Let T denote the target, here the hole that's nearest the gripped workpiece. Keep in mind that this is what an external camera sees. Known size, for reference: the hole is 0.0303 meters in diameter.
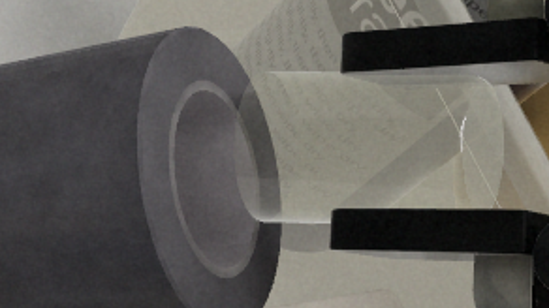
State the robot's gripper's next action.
Tilt the gripped workpiece's back end 9.0 deg toward the top of the picture, pivoting on its leading end. Shift the gripped workpiece 4.2 mm toward the bottom of the picture and 14.6 mm to the near side. Then push it straight in.
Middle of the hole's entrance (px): x=216, y=178
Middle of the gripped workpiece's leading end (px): x=265, y=146
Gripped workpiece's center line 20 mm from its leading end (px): x=374, y=147
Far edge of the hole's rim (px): x=253, y=172
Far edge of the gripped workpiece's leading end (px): x=295, y=142
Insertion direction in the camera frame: [-0.85, 0.12, 0.51]
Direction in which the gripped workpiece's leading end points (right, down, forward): [-0.86, -0.03, 0.51]
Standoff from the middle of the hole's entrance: 3.4 mm
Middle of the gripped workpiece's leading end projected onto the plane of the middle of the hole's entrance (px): x=248, y=149
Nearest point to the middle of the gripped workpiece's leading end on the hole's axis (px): x=234, y=176
